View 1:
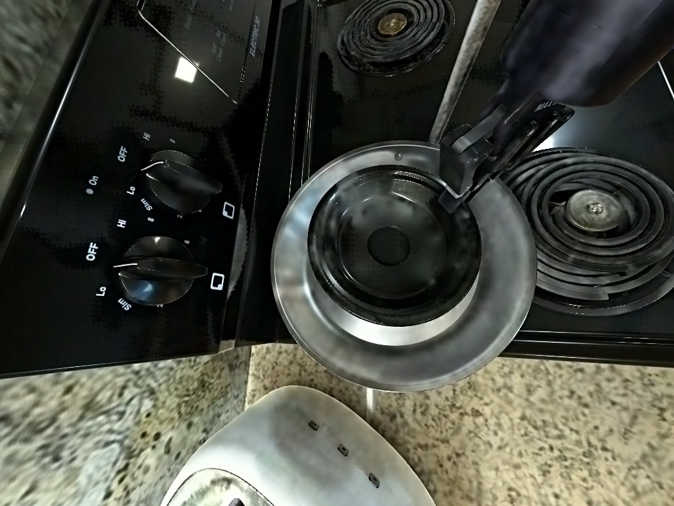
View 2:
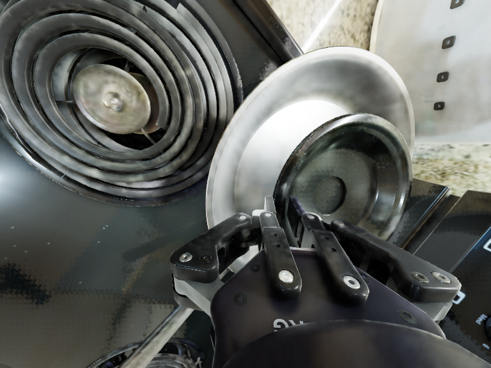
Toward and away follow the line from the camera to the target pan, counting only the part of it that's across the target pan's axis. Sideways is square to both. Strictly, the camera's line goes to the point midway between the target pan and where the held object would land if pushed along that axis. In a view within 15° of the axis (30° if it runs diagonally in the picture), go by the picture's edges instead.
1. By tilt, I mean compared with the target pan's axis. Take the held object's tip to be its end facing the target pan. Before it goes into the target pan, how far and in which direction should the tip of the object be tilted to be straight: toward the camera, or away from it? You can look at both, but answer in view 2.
7° toward the camera
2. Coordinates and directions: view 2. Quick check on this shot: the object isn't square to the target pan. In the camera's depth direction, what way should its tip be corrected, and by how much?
Toward the camera, 7°
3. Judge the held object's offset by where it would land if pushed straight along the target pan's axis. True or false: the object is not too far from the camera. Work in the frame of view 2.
True
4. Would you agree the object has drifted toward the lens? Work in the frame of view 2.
Yes
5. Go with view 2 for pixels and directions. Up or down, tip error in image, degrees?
Down 2°
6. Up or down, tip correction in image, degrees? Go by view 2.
Up 2°
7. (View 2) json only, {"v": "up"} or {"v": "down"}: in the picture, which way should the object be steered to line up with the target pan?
{"v": "up"}
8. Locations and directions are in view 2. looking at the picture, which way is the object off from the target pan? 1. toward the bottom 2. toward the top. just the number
1
